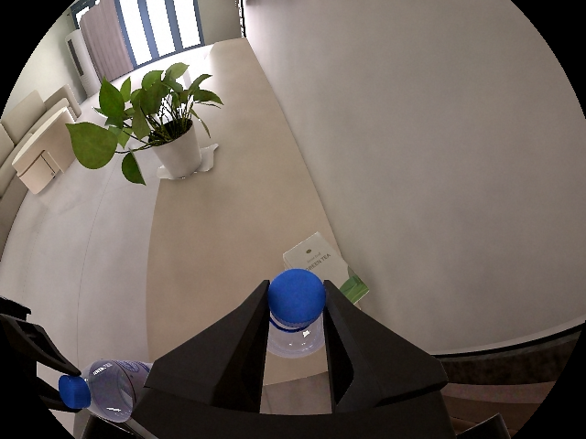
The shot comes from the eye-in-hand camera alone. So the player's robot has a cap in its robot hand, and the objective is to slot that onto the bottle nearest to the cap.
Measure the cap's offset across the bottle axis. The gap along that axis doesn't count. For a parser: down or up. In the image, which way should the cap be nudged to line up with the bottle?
down
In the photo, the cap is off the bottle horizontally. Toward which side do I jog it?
The left side
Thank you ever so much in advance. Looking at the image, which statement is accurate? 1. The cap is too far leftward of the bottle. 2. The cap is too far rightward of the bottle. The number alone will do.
2
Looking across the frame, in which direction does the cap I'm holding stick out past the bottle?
To the right.
